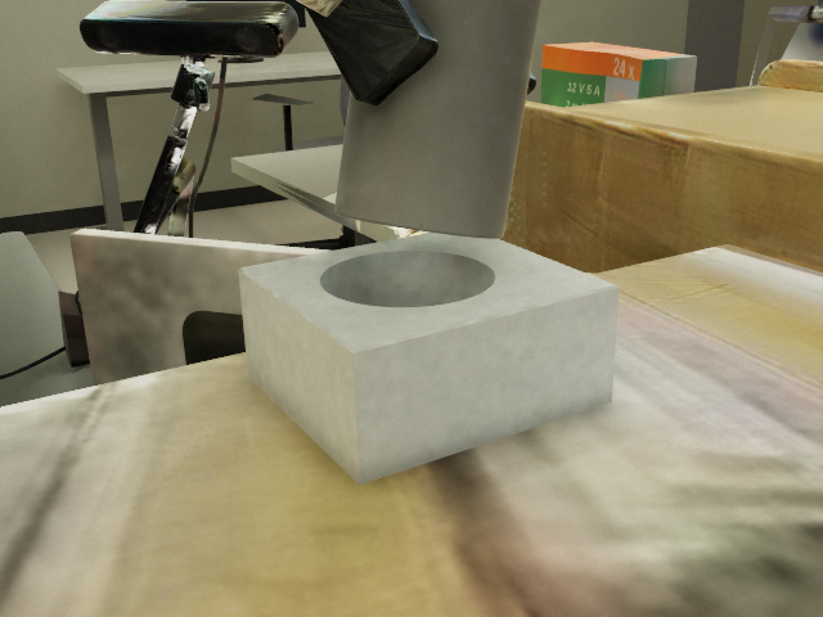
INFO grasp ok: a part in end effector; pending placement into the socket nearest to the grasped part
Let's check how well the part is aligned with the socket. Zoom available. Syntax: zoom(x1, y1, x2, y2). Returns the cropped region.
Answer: zoom(240, 0, 700, 460)
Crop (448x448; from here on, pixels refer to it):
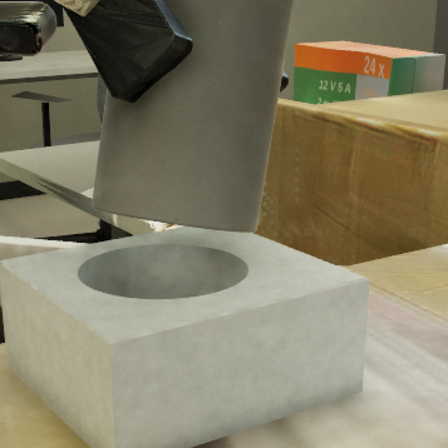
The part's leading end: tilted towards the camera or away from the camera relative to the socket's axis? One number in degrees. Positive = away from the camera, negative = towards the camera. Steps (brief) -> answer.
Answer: If it were straight, the part would be seen about 75° from end-on
It's seen about 87° from end-on
Its tail end leans 87 - 75 = 12° away from the camera, so its leading end points towards the camera
=> -12
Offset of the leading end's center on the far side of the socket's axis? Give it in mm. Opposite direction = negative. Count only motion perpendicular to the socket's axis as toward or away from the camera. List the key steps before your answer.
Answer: Leading end at (174, 219), socket at (162, 269)
Gap along the axis ≈ 11.4 mm
Pushed straight in, it lands at (174, 261)
Its miss has a component of 7.4 px away from the camera
Scale that way ≈ 1.22 px/mm
Offset = 7.4 / 1.22 = 6.1 mm
=> 6.1
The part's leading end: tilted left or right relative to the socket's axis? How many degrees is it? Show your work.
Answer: Leading end at (174, 219)
50 mm back along its center line: (203, 21)
If it were straight, that would be at (170, 16)
The difference has a component of 33.9 px right
At about 4.11 px/mm, that's 33.9 / 4.11 = 8.2 mm
Its tail end leans asin(8.2 / 50) = 9° that way, so its leading end points left
=> Left, 9°
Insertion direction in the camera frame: [0.02, 0.93, 0.35]
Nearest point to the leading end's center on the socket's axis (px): (162, 226)
